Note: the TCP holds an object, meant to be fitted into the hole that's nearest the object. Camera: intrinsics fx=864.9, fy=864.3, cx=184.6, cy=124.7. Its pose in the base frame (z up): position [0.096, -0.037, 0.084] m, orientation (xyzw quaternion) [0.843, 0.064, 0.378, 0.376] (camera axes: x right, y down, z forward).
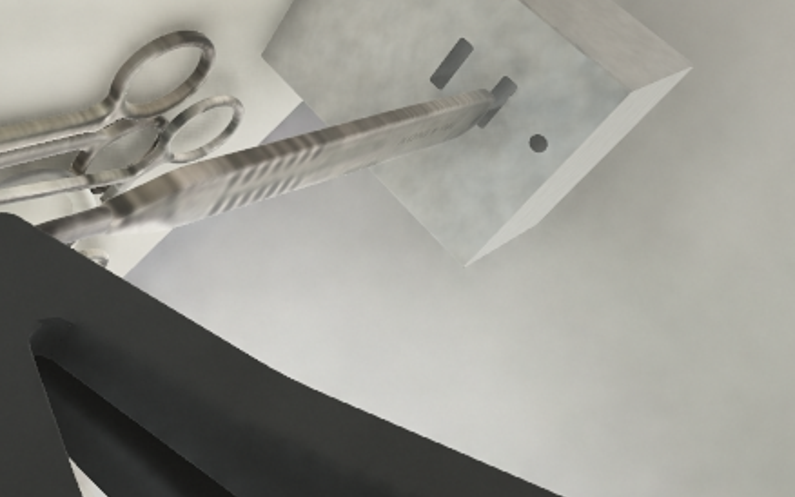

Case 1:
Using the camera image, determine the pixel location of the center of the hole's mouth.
[493, 102]
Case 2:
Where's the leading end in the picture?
[480, 110]
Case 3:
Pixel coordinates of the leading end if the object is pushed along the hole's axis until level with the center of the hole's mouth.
[496, 104]
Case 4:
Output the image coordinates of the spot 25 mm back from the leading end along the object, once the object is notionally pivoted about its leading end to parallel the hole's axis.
[419, 131]
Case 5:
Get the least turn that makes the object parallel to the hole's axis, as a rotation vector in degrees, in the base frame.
[0, -1, 5]
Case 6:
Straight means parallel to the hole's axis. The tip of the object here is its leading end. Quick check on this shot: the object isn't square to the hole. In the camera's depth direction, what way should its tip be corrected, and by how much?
Toward the camera, 5°
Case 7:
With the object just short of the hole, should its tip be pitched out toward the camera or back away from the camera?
Out toward the camera
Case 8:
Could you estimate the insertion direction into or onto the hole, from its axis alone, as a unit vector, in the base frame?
[1.00, 0.00, 0.00]
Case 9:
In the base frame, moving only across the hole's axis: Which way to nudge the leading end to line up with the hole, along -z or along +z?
-z
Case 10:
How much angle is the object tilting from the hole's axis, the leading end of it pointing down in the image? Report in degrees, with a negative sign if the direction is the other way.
1
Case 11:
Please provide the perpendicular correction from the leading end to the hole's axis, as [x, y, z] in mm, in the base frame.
[0.0, -0.2, -0.8]
